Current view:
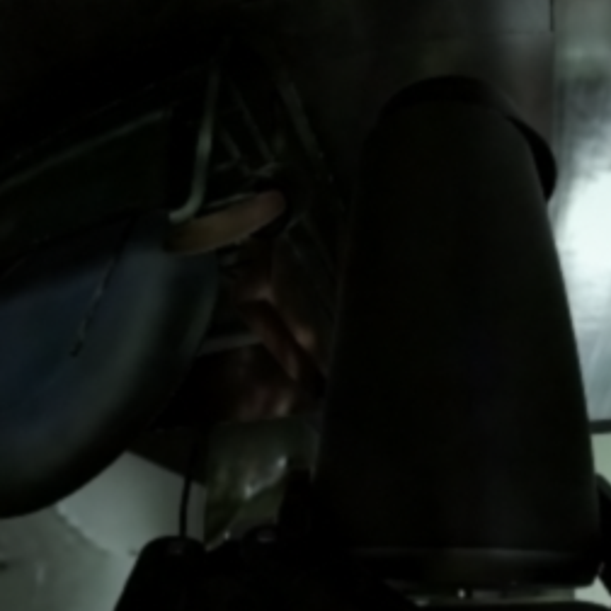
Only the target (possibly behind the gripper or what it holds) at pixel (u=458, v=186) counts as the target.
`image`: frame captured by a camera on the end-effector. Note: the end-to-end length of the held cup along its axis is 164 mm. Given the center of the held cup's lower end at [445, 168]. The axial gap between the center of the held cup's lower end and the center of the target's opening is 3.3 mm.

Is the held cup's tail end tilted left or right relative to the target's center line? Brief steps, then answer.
Leading end at [445, 168]
50 mm back along its center line: [452, 264]
If it were straight, that would be at [461, 264]
The difference has a component of 9.4 px left
At about 2.82 px/mm, that's 9.4 / 2.82 = 3.3 mm
Its tail end leans asin(3.3 / 50) = 4° that way, so its leading end points right
Answer: left
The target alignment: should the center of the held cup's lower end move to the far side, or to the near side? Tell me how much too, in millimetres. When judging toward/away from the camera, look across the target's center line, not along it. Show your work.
Leading end at [445, 168], target at [458, 186]
Gap along the axis ≈ 3.3 mm
Pushed straight in, it lands at [444, 163]
Its miss has a component of 25.0 px to the near side
Scale that way ≈ 1.66 px/mm
Offset = 25.0 / 1.66 = 15.1 mm
Answer: 15.1 mm to the far side
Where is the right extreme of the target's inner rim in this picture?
[552, 176]
